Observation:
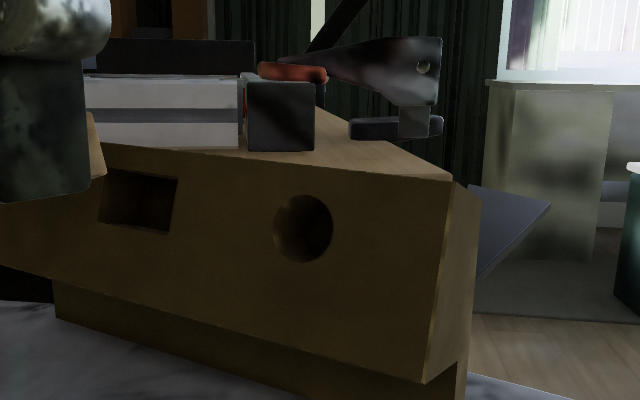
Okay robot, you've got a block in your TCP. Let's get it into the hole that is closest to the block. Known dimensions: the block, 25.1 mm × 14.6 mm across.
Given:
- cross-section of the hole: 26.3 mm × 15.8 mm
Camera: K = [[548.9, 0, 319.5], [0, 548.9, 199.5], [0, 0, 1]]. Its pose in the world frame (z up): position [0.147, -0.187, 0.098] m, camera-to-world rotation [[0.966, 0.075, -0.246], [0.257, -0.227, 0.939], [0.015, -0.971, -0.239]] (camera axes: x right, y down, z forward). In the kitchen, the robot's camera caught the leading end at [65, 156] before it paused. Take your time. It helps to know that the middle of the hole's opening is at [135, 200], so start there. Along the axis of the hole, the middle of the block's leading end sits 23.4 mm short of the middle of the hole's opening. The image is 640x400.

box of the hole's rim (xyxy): [96, 166, 178, 236]
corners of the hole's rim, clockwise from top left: [106, 166], [178, 176], [167, 236], [96, 221]
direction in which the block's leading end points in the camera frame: [0.44, -0.13, 0.89]
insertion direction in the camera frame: [0.43, 0.11, 0.90]
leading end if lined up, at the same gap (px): [63, 188]
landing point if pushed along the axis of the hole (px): [136, 172]
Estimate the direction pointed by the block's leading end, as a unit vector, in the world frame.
[0.20, 0.98, -0.07]
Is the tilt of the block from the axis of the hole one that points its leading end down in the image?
no
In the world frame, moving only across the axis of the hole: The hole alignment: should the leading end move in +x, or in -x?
+x
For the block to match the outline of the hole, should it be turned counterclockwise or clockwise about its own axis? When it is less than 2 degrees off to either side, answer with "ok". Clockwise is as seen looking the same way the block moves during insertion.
clockwise
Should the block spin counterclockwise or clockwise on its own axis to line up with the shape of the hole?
clockwise
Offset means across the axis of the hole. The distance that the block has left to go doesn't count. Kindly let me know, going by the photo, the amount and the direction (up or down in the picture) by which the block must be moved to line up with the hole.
Down, 7.6 mm
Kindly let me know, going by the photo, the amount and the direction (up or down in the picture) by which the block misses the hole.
Up, 7.6 mm
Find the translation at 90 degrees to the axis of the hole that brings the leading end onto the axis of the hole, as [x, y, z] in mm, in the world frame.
[0.9, -2.7, -7.2]
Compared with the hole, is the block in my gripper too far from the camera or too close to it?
It's too far from the camera.
